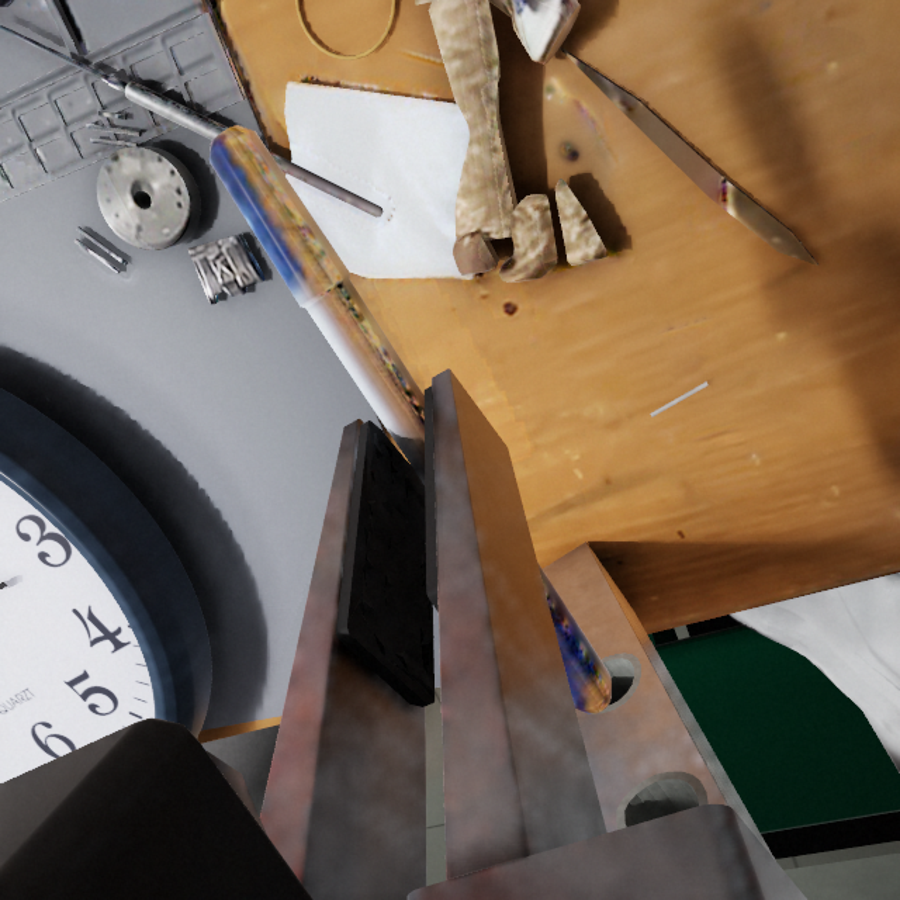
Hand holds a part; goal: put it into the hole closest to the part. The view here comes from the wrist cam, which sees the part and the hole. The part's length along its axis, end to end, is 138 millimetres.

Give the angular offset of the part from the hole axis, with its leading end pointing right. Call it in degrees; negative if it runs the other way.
-3
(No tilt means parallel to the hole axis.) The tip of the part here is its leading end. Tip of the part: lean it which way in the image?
Right
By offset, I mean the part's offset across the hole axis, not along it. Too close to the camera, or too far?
Too far.
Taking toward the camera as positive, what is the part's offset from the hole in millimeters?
-12 mm
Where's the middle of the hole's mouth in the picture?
[660, 812]
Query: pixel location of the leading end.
[595, 700]
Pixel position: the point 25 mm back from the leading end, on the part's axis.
[543, 620]
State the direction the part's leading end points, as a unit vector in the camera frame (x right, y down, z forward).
[0.52, 0.81, 0.28]
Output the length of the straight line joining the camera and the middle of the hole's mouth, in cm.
17.5 cm
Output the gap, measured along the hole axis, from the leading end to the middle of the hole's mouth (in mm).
24
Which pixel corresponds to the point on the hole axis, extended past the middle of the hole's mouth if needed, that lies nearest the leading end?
[605, 740]
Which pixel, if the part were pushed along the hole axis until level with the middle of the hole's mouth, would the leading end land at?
[647, 769]
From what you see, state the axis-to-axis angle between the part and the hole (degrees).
3
